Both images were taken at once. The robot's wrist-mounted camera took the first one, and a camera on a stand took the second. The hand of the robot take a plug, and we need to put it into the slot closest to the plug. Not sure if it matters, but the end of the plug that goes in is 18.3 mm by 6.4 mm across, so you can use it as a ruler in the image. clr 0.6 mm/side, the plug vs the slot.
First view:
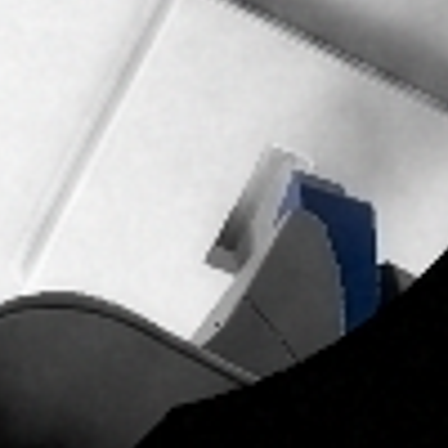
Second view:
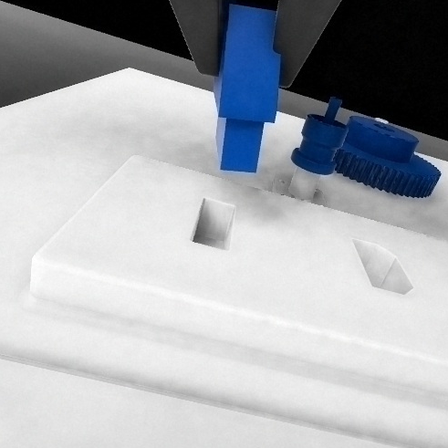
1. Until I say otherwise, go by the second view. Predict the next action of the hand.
Tilt the plug's back end 8 degrees right, pivoting on its leading end. Roll it 9 degrees clockwise, as seen from its back end. Shift the plug 2.1 mm to the near side. Then push it straight in.
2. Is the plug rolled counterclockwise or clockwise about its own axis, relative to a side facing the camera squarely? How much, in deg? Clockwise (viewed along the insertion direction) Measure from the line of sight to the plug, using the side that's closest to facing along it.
Counterclockwise, 8 degrees
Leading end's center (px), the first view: (293, 241)
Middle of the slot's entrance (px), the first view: (259, 214)
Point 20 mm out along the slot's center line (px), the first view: (298, 273)
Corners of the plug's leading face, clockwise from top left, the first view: (294, 169), (341, 184), (292, 309), (245, 297)
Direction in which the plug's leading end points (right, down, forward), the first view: [-0.14, -0.12, 0.98]
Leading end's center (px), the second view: (233, 153)
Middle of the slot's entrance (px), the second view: (215, 220)
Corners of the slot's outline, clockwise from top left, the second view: (204, 197), (236, 205), (229, 250), (189, 240)
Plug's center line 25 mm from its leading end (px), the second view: (252, 14)
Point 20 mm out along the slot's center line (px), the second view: (241, 129)
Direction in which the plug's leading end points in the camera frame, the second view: [-0.14, 0.89, 0.43]
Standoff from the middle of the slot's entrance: 14.5 mm
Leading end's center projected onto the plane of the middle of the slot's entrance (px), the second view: (216, 216)
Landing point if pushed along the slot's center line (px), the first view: (265, 200)
